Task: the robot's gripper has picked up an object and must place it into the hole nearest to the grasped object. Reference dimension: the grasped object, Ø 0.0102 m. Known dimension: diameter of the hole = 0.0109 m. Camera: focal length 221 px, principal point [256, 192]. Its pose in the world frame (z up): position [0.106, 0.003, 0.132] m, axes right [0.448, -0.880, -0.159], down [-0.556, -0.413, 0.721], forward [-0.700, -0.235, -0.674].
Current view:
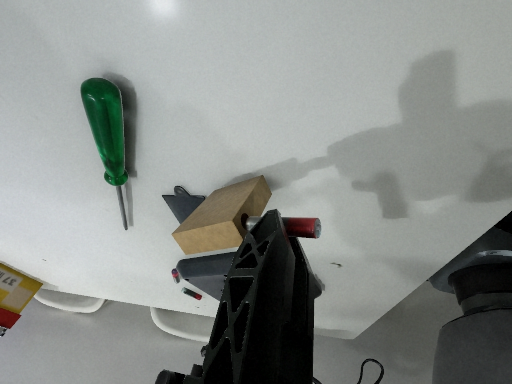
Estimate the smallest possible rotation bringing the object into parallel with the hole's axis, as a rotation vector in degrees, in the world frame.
[8, 12, 0]
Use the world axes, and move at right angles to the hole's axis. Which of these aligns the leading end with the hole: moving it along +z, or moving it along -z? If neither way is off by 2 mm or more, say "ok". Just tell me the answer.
-z
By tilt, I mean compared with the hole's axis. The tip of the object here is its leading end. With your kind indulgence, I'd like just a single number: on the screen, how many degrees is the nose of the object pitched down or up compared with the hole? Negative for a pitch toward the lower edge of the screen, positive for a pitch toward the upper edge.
+11°
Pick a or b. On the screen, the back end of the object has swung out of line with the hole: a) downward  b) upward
a
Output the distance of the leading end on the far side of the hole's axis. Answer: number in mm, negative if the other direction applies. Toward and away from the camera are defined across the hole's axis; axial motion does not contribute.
-3
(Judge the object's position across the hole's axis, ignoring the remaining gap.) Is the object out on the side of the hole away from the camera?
No
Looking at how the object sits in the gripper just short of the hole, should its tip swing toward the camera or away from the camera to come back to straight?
Its tip should swing 10° toward the camera.
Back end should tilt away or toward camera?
away
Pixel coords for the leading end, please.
[249, 224]
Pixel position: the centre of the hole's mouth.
[245, 221]
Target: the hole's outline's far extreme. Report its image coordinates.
[250, 220]
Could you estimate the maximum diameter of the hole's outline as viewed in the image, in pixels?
17 px
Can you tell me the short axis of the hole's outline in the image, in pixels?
9 px
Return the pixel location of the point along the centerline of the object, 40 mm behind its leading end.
[311, 227]
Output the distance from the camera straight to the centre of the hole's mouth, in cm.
14.1 cm
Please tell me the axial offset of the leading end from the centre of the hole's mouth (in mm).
4 mm
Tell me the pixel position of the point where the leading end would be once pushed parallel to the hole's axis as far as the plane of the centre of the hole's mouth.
[244, 226]
